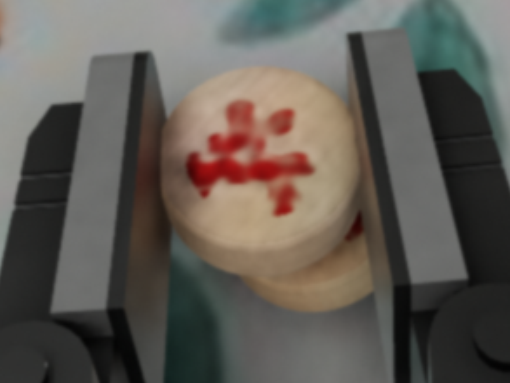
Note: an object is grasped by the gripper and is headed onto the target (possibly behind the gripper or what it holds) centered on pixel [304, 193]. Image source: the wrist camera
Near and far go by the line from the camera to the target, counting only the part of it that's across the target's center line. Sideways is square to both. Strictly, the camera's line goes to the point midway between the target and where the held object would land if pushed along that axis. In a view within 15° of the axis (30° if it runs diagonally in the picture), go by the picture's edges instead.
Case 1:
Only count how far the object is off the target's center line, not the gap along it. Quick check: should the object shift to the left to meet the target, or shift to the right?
It should shift to the right.
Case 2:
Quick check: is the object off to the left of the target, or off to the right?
It's off to the left.
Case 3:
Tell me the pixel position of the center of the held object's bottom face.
(264,186)
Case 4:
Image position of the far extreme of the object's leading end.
(230,109)
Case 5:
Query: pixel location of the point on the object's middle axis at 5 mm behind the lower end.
(261,166)
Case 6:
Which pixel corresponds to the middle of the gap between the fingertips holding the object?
(257,136)
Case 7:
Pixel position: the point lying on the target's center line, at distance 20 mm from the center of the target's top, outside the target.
(269,112)
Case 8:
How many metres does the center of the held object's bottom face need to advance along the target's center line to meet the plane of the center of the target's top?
0.004 m
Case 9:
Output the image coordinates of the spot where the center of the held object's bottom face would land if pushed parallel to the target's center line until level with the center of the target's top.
(271,201)
